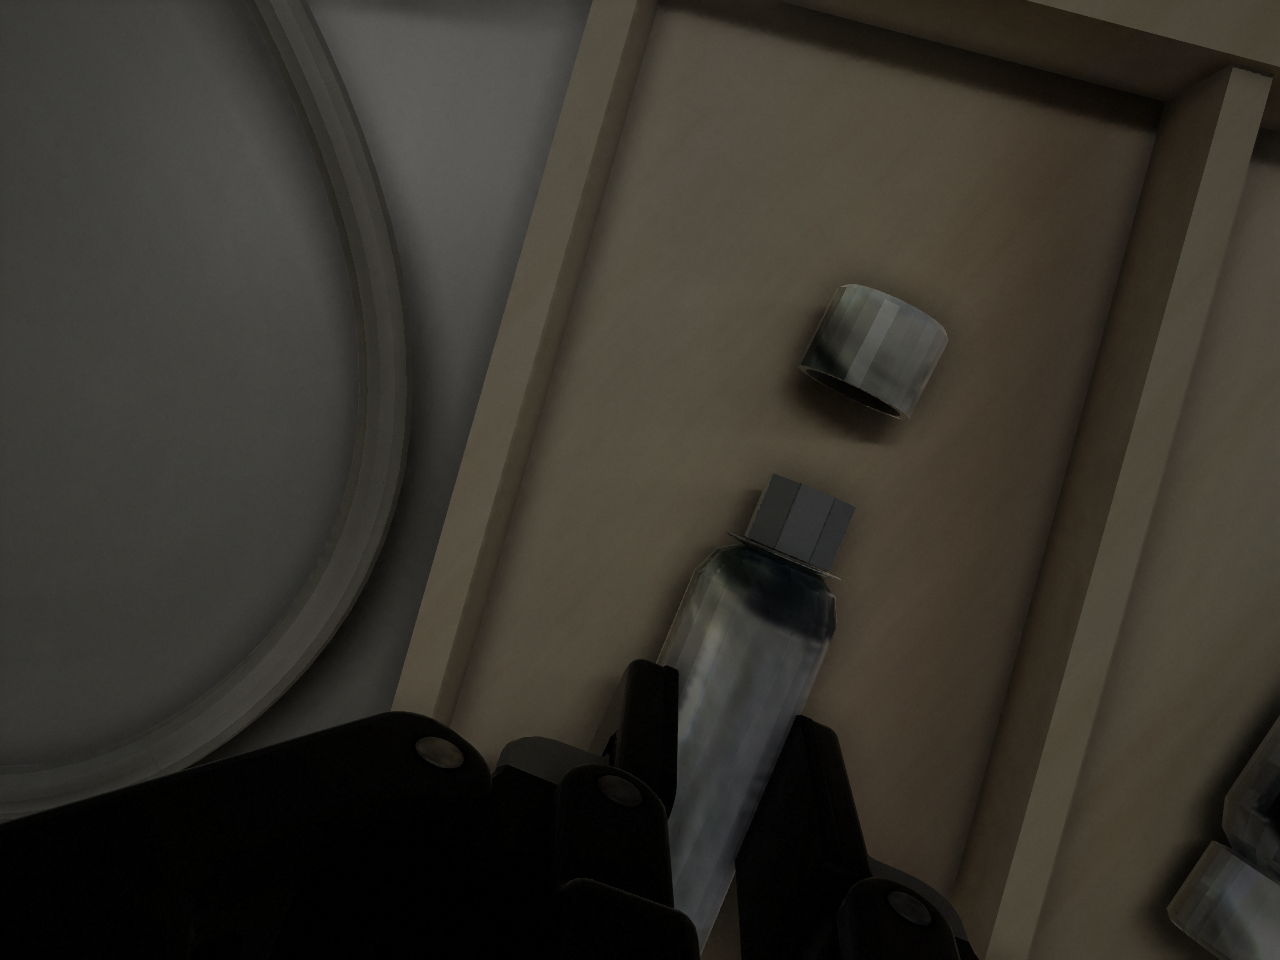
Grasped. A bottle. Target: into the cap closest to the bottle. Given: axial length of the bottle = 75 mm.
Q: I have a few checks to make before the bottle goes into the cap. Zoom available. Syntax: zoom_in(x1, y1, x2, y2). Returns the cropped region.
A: zoom_in(580, 280, 1170, 870)
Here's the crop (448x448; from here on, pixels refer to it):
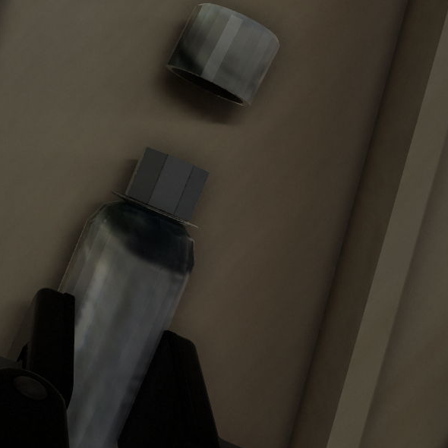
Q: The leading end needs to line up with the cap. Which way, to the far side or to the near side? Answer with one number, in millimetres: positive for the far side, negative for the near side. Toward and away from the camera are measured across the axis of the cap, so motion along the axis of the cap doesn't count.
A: 2
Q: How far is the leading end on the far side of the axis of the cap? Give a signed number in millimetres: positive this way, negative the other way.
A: -2
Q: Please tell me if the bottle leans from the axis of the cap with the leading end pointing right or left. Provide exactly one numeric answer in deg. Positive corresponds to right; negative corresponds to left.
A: -4
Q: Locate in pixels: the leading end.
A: (176, 159)
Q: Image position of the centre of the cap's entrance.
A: (207, 85)
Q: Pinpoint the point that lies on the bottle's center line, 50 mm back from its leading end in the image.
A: (74, 405)
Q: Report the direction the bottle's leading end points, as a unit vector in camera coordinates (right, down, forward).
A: [0.38, -0.92, -0.01]
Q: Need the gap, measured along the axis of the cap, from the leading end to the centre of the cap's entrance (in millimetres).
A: 15 mm
